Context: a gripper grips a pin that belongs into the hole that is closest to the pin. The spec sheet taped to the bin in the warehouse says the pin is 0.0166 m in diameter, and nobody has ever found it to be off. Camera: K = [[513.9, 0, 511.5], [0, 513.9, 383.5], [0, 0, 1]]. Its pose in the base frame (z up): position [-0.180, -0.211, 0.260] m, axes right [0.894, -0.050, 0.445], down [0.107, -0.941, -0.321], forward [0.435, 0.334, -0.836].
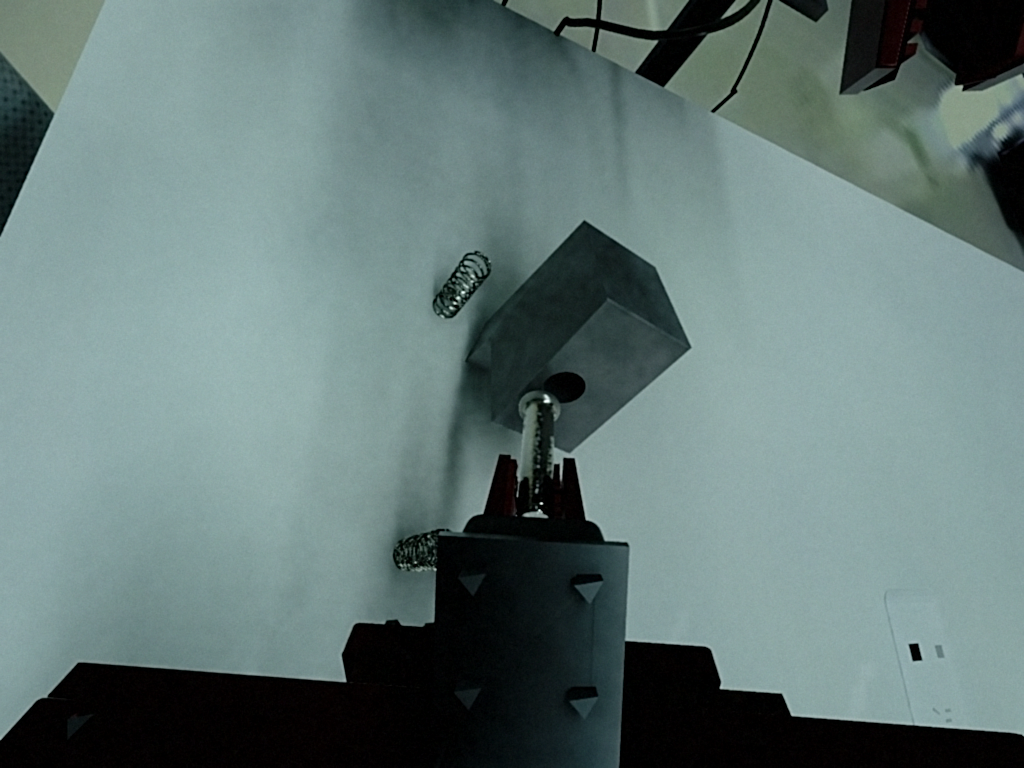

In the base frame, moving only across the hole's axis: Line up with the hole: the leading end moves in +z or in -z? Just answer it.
+z
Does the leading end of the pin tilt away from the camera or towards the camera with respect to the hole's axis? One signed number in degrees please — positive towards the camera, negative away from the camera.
-9
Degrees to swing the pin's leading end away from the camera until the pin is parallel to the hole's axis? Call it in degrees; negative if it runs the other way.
-9
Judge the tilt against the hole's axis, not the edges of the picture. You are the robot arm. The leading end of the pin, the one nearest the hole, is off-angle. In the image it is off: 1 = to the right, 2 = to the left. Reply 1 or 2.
1
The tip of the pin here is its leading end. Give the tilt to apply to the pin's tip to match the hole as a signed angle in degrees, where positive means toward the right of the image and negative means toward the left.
-5°
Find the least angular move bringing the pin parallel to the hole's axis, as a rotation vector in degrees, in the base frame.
[5, 3, 8]
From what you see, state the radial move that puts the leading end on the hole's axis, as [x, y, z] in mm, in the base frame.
[8.5, 0.9, 6.5]
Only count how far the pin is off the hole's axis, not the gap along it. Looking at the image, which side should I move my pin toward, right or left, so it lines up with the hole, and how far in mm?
Right, 11 mm
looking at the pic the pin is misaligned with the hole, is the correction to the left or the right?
to the right
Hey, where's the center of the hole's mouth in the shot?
(563, 388)
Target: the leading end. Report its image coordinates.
(539, 405)
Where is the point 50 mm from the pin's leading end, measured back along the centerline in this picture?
(535, 499)
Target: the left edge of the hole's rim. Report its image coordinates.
(542, 391)
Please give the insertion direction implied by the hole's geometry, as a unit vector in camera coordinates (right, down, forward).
[-0.04, -0.69, 0.72]
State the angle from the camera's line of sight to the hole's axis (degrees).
45°
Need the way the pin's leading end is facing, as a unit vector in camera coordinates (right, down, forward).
[0.07, -0.58, 0.81]
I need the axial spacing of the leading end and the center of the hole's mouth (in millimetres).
7 mm
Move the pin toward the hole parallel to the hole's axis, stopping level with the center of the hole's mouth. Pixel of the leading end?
(538, 393)
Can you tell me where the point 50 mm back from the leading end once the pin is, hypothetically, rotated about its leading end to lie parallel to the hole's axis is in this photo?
(550, 513)
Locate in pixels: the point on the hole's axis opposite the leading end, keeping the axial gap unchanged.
(565, 400)
